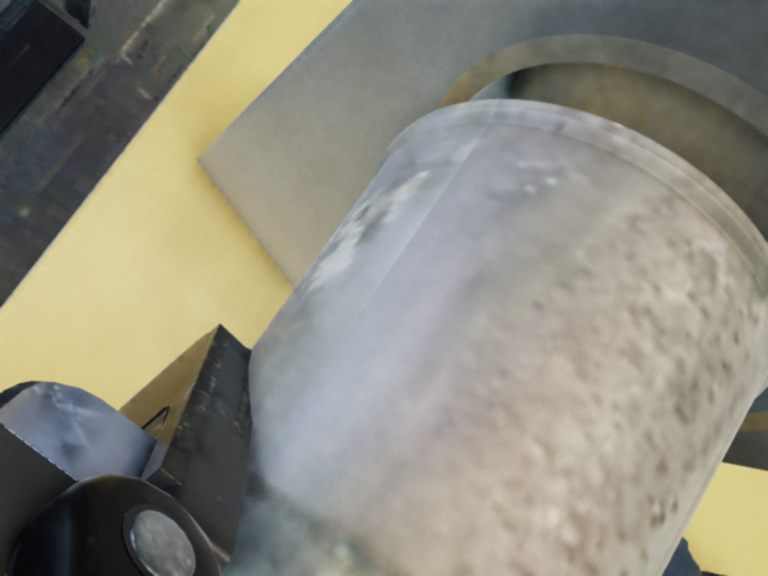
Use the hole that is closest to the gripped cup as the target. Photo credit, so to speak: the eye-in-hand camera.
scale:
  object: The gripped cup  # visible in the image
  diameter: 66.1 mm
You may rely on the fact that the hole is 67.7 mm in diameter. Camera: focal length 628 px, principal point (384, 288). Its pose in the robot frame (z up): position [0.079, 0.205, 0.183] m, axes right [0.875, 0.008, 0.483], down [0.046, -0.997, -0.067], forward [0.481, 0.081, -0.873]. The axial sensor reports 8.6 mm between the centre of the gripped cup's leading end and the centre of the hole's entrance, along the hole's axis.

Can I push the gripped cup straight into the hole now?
Not yet. Swing the gripped cup's rear end 8° left, pivoting on its leading end. Move the gripped cup 4.3 mm right and 1.1 mm toward the camera. Then guide it straight in.
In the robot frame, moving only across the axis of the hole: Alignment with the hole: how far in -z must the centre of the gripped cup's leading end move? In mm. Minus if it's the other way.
-3.0
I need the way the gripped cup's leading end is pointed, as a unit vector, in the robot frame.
[0.68, 0.73, -0.08]
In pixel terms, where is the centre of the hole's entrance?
(603, 261)
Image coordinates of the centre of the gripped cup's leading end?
(549, 279)
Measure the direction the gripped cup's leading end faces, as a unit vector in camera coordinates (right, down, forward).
[0.56, -0.69, 0.46]
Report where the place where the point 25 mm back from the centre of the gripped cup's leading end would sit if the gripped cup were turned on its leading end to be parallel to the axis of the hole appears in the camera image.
(449, 388)
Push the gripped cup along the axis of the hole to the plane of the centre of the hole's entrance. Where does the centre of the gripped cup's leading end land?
(579, 247)
